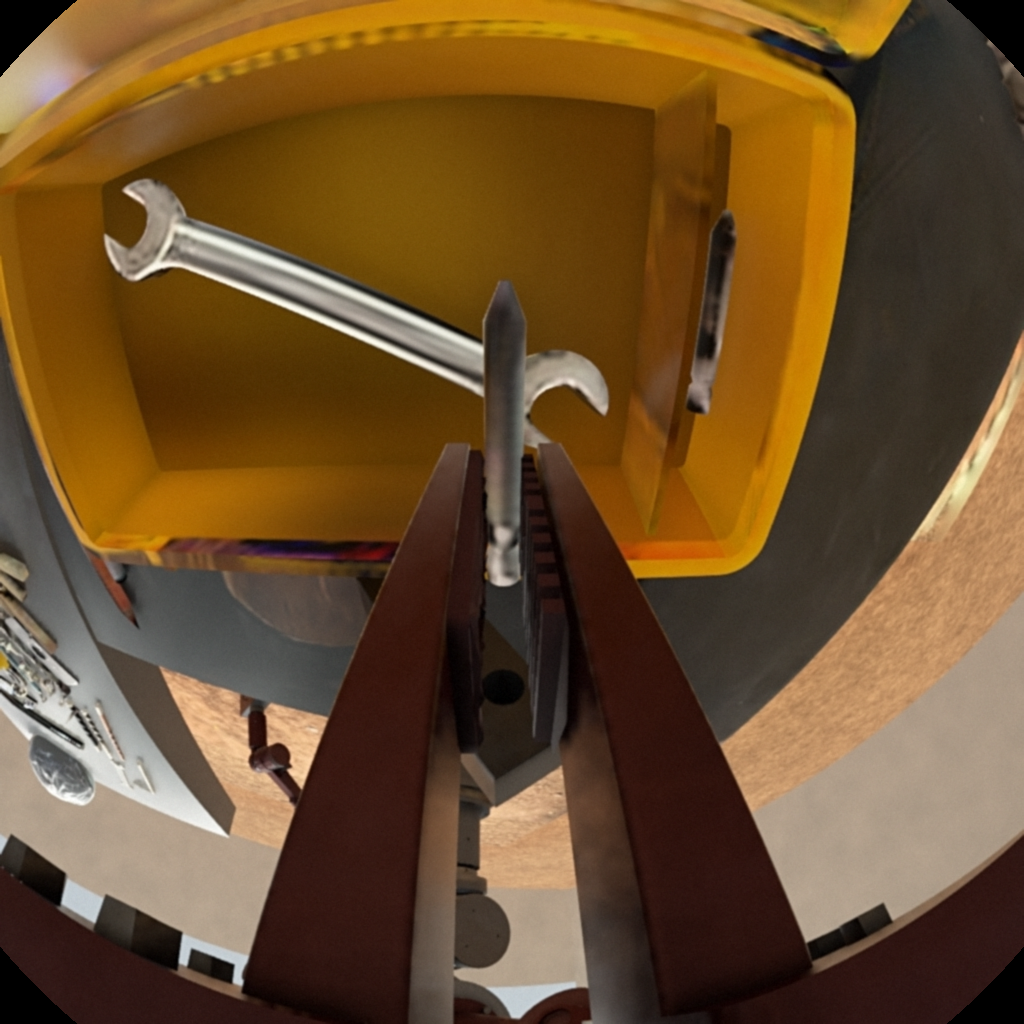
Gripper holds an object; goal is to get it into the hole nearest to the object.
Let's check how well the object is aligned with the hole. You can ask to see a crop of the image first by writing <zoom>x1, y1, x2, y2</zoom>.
<zoom>260, 440, 660, 840</zoom>
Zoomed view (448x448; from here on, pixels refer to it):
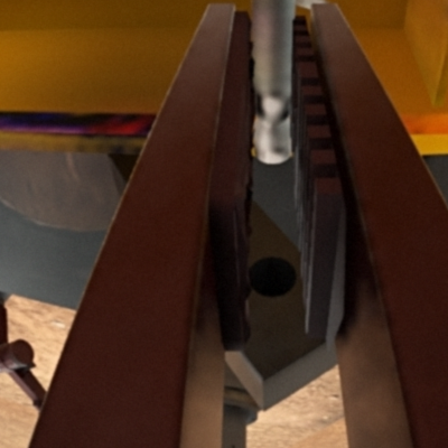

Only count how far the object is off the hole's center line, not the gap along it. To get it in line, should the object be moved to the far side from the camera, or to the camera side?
To the camera side, 4.9 mm.

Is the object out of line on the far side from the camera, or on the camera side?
On the far side from the camera, 4.9 mm.

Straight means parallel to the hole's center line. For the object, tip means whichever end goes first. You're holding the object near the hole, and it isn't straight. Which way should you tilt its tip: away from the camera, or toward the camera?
away

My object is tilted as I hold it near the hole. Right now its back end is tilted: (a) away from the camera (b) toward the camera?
a

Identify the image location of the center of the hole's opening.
(272, 276)

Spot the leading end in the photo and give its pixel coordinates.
(272, 153)

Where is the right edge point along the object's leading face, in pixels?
(291, 153)

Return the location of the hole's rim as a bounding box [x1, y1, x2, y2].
[248, 257, 296, 296]

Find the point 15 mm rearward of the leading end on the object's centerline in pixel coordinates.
(273, 77)

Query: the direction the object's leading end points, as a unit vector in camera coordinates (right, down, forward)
[-0.01, 0.85, 0.52]

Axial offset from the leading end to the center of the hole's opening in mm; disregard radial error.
30.3 mm

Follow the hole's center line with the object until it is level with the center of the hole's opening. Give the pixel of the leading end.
(272, 257)

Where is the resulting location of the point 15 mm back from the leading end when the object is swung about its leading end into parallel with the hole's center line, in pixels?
(273, 80)
